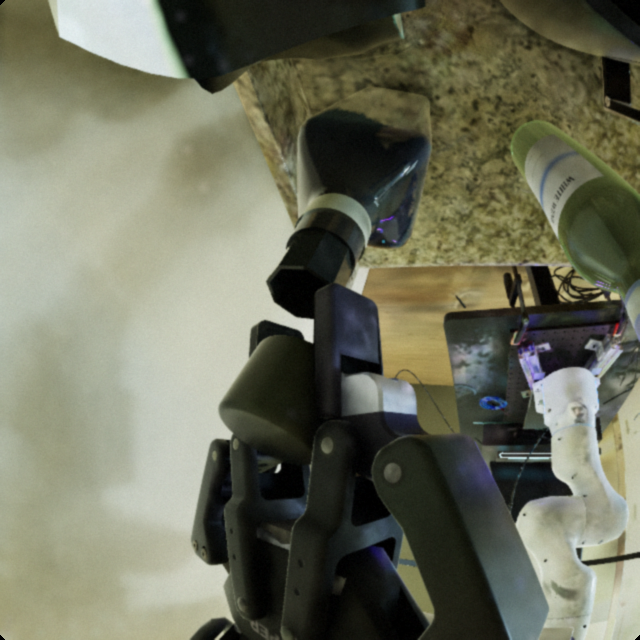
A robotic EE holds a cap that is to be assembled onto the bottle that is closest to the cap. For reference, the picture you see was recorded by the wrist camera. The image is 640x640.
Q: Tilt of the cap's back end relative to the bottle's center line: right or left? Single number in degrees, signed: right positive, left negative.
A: -5
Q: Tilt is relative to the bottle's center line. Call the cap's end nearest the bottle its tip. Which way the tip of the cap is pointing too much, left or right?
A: It points too much to the right.
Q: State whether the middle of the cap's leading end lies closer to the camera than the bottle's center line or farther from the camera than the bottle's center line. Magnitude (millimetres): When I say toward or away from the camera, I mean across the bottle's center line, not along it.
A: Farther, 6.4 mm
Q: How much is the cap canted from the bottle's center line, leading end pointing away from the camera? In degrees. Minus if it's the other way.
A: 3
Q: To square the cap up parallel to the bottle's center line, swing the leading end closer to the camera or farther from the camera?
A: Closer
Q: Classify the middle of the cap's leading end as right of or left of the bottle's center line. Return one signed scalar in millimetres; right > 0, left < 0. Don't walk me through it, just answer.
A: 10.8
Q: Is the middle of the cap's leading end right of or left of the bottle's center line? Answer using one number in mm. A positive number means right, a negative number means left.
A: 10.8
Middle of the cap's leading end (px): (301, 371)
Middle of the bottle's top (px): (301, 294)
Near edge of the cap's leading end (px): (316, 344)
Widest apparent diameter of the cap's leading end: 101 px
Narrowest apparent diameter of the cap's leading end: 53 px
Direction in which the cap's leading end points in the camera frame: [0.36, -0.65, 0.67]
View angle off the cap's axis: 58°
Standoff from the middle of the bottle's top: 23.9 mm
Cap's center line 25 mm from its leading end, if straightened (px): (272, 441)
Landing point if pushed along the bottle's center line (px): (323, 317)
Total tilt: 6°
